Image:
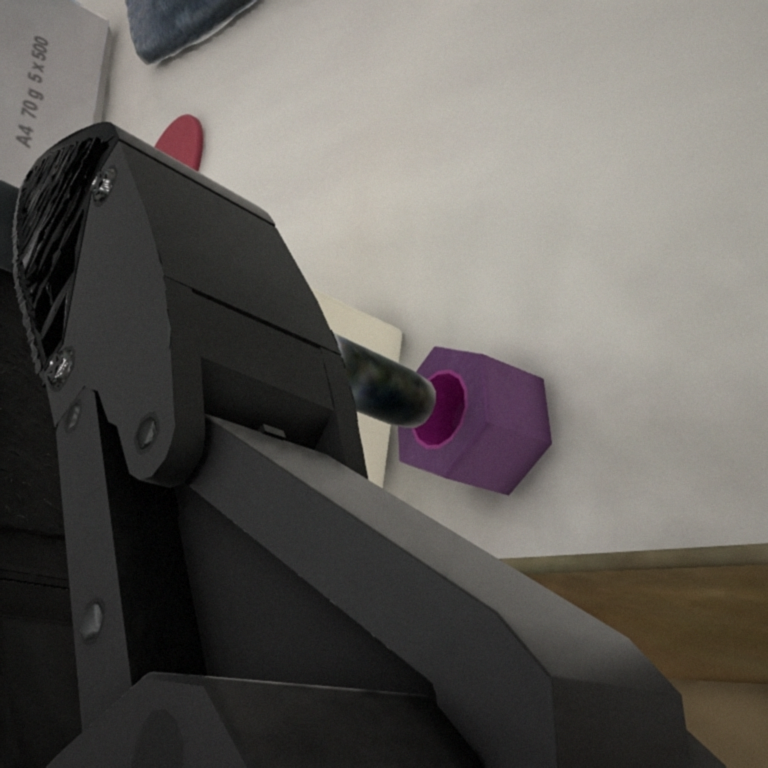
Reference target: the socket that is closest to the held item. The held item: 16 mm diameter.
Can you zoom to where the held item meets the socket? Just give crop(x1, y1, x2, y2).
crop(250, 290, 520, 560)
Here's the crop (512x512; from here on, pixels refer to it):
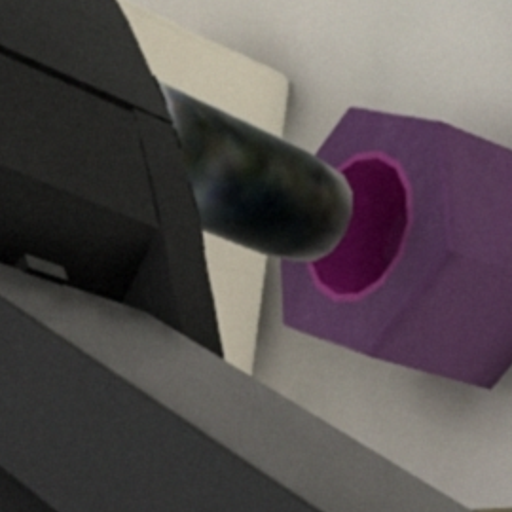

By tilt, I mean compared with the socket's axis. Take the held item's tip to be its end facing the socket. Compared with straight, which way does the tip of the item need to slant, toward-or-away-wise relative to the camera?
Toward the camera

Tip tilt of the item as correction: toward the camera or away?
As correction, the tip should be tilted 7° toward the camera.

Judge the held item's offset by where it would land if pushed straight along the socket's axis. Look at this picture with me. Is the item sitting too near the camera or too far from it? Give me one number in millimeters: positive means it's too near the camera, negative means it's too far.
+5.5 mm

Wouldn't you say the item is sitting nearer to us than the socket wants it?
Yes

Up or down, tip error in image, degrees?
Down 3°

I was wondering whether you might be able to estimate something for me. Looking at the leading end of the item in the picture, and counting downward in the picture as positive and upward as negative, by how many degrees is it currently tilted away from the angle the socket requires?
+3°

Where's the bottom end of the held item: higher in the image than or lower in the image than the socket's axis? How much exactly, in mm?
0.5 mm lower

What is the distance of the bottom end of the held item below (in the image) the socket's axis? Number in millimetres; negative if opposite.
+0.5
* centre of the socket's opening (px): [357, 225]
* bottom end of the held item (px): [318, 216]
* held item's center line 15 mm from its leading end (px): [248, 185]
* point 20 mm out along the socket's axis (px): [255, 191]
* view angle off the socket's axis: 50 degrees
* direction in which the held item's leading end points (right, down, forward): [0.67, 0.30, 0.68]
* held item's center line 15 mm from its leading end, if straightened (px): [238, 189]
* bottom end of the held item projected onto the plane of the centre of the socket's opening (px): [378, 236]
